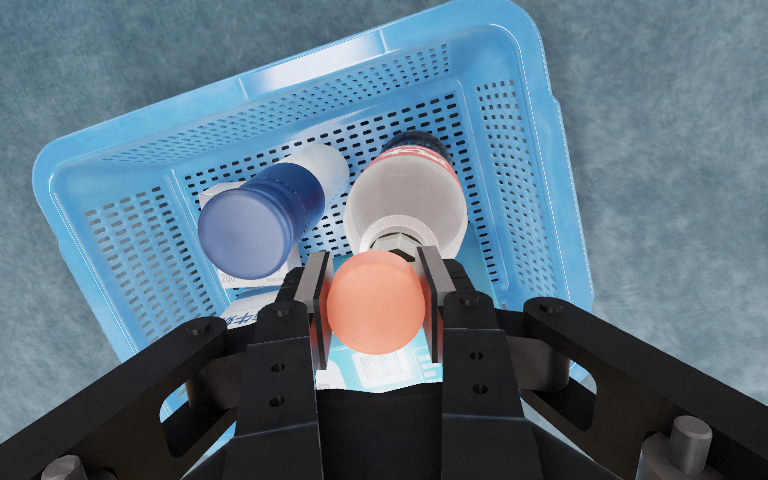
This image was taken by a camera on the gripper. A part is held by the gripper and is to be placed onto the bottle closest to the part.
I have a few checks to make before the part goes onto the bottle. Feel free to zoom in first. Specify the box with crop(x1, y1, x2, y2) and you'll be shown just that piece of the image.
crop(290, 210, 470, 390)
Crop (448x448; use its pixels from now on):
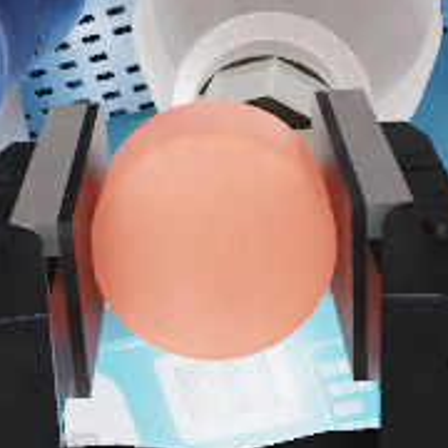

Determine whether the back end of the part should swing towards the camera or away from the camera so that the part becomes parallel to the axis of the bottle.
away

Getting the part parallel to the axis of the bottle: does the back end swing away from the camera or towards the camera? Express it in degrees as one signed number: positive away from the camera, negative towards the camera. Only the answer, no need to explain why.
7

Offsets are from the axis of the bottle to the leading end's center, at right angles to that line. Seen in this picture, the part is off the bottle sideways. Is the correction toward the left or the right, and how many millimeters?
Toward the right, 5 mm

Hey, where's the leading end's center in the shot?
(214, 203)

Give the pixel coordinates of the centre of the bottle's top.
(259, 164)

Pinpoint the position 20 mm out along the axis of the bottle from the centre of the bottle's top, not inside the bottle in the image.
(247, 228)

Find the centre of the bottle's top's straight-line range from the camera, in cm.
16.1 cm

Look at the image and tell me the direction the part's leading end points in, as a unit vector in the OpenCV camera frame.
[-0.01, -0.24, 0.97]

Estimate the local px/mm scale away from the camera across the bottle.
6.4

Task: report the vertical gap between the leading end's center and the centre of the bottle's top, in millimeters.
14 mm

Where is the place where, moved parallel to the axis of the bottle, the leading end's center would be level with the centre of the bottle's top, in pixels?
(225, 159)
